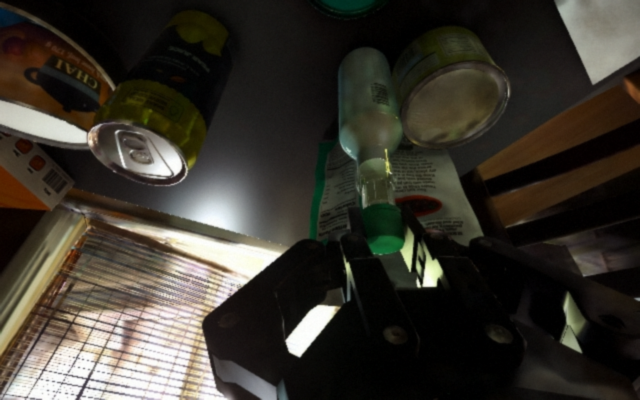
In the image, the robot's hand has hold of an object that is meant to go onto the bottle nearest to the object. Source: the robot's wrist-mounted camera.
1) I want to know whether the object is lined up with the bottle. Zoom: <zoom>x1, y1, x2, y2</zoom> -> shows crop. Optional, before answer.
<zoom>320, 160, 430, 270</zoom>
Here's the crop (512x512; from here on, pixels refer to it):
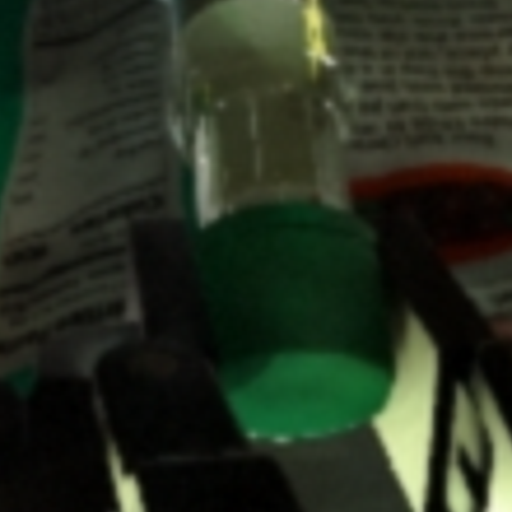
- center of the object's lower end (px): (278, 256)
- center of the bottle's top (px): (275, 226)
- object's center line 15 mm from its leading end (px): (291, 361)
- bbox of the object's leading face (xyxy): [181, 200, 378, 305]
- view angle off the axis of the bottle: 56°
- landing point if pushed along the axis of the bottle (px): (271, 197)
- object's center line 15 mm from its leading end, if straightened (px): (290, 361)
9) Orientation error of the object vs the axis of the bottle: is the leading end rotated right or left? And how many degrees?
0°
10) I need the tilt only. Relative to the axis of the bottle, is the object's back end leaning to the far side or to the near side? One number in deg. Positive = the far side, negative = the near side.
0
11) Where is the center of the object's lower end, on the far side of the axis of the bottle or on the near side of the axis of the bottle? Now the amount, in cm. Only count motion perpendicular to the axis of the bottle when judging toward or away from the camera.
near side, 0.69 cm
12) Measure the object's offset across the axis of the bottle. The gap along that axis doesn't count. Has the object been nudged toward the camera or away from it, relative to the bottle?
Toward it
